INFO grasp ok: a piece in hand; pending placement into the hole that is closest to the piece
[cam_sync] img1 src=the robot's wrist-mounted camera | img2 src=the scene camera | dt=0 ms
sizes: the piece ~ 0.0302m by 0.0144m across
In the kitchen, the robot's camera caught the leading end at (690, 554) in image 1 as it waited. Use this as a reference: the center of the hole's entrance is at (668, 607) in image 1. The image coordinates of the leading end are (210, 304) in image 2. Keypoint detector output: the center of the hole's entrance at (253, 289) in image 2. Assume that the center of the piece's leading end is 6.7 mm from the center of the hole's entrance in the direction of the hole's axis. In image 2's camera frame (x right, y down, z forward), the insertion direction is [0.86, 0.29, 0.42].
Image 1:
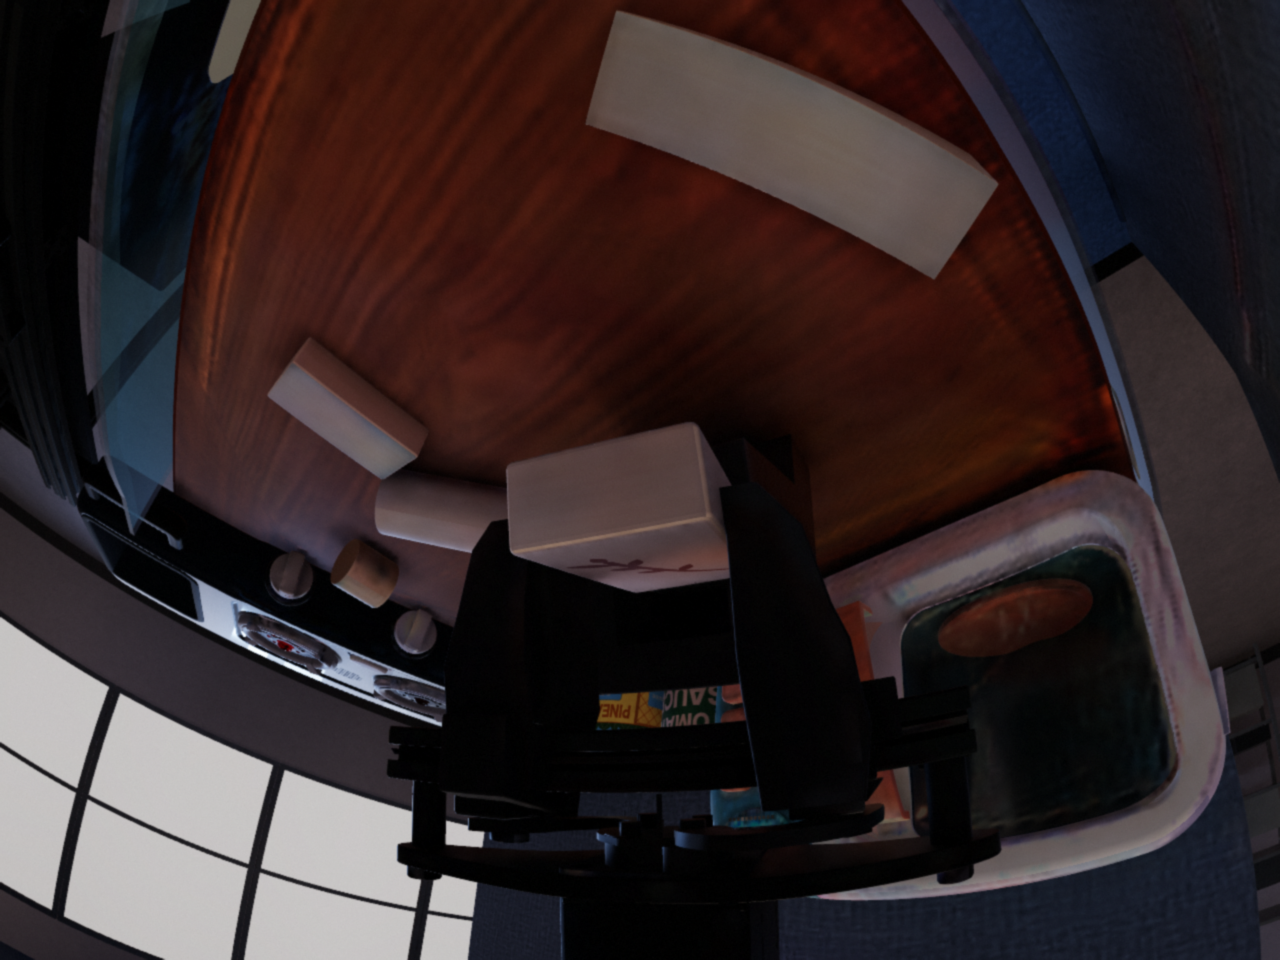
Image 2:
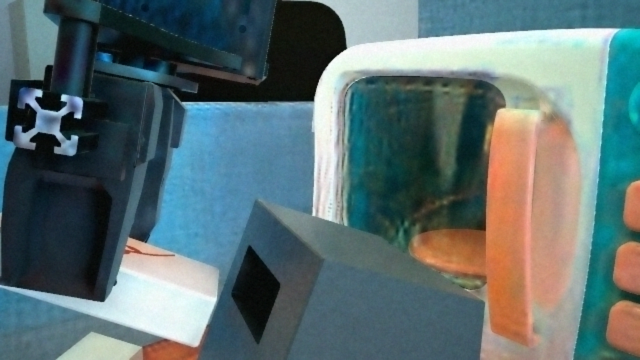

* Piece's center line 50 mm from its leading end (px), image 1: (621, 505)
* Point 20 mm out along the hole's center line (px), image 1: (626, 601)
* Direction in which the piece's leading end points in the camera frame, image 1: [0.30, 0.27, 0.91]
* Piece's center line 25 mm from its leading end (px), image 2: (125, 277)
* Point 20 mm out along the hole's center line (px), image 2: (182, 274)
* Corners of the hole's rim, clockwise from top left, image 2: (249, 243), (281, 284), (258, 346), (230, 294)
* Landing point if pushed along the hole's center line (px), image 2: (231, 309)
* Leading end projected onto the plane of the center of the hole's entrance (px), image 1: (702, 558)
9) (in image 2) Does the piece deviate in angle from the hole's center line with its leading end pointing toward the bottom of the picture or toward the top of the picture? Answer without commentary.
Down
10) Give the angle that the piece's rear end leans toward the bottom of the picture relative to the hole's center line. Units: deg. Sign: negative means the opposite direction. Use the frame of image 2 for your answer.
-6
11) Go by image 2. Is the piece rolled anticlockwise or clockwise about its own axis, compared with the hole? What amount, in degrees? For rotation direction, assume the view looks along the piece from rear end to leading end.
Anticlockwise, 1 degree
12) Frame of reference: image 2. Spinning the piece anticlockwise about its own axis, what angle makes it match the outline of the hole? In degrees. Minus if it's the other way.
-1
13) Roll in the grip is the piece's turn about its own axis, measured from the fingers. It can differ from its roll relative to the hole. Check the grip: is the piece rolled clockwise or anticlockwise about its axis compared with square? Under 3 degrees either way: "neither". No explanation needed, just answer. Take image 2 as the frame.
neither
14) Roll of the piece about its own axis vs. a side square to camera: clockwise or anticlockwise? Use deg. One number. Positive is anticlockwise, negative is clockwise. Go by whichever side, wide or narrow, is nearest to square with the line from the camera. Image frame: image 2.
-19
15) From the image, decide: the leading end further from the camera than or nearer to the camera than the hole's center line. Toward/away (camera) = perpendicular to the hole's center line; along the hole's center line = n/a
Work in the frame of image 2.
Further
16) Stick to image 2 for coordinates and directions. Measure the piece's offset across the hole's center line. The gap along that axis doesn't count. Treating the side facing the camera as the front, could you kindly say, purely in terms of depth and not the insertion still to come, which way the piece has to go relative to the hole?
Toward the front
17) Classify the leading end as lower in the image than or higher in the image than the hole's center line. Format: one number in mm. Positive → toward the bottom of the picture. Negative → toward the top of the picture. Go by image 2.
6.5
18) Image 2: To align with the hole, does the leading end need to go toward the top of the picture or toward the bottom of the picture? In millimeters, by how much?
Up, 6.5 mm
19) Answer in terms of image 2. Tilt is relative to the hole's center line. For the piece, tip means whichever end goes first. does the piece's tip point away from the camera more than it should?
no
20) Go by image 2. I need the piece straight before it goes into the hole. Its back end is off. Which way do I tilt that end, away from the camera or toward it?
Toward the camera.
